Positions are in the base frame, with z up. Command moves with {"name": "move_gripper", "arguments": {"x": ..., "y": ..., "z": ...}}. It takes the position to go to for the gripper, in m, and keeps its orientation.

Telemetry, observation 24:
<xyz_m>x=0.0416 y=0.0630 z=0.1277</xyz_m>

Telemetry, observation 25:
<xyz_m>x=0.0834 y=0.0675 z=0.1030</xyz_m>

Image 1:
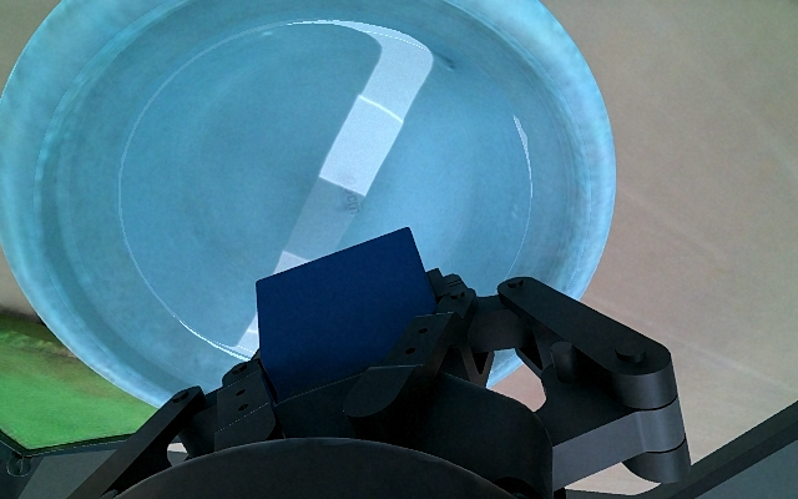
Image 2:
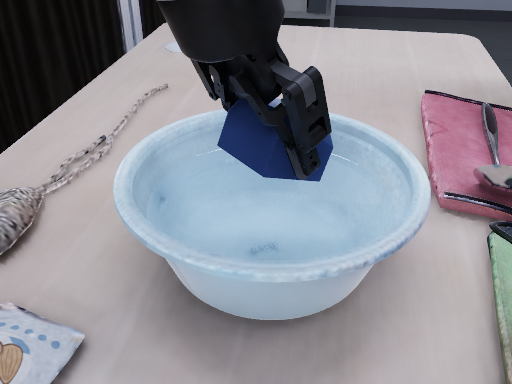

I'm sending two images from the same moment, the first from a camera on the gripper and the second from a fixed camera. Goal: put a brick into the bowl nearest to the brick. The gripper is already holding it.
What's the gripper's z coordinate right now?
0.1030 m

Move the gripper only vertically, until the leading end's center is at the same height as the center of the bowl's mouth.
{"name": "move_gripper", "arguments": {"x": 0.0834, "y": 0.0675, "z": 0.0867}}

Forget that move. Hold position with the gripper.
{"name": "move_gripper", "arguments": {"x": 0.0834, "y": 0.0675, "z": 0.1030}}

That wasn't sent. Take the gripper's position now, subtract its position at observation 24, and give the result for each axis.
x=0.0418 y=0.0045 z=-0.0247
